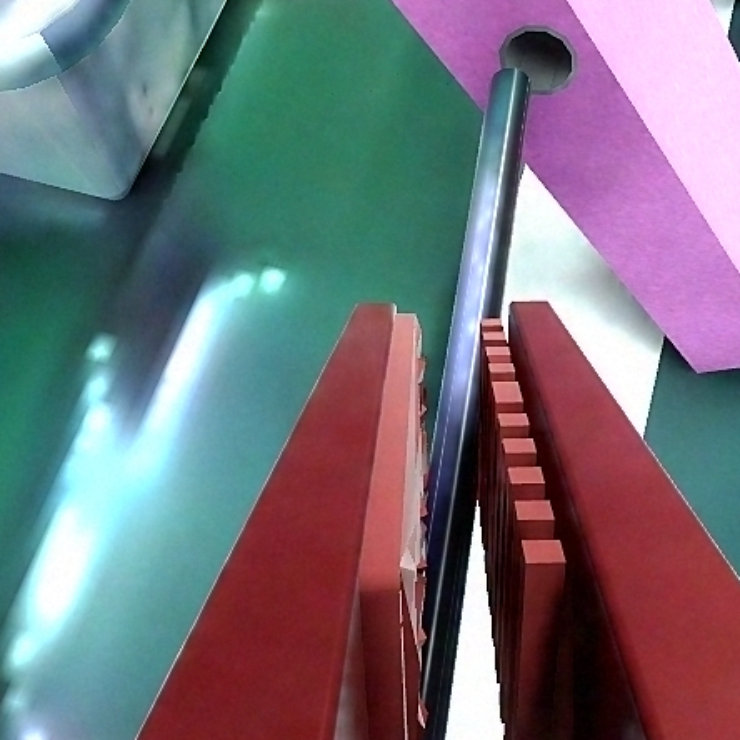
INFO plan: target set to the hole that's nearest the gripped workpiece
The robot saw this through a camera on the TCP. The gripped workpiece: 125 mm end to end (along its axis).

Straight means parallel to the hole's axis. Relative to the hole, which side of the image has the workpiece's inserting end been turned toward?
Left
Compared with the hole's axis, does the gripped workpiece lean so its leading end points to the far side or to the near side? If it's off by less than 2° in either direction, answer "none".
none
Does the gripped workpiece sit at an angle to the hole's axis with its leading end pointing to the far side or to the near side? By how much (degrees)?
1° to the far side
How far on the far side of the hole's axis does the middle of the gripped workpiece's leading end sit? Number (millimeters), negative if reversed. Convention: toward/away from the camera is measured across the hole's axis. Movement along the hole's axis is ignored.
1.9
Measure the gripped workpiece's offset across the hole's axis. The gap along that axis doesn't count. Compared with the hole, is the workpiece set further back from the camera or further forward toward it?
Further back
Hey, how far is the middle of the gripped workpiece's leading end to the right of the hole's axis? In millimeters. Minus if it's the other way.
-2.7
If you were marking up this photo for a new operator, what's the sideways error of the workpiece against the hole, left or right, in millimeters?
Left, 2.7 mm
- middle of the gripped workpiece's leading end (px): [511, 79]
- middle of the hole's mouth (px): [538, 61]
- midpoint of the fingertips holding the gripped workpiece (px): [452, 408]
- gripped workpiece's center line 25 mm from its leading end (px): [489, 233]
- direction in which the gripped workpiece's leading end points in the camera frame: [0.14, -0.93, 0.33]
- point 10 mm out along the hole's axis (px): [521, 119]
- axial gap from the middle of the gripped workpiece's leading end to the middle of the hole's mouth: 2.2 mm
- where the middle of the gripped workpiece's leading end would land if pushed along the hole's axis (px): [515, 67]
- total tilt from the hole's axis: 7°
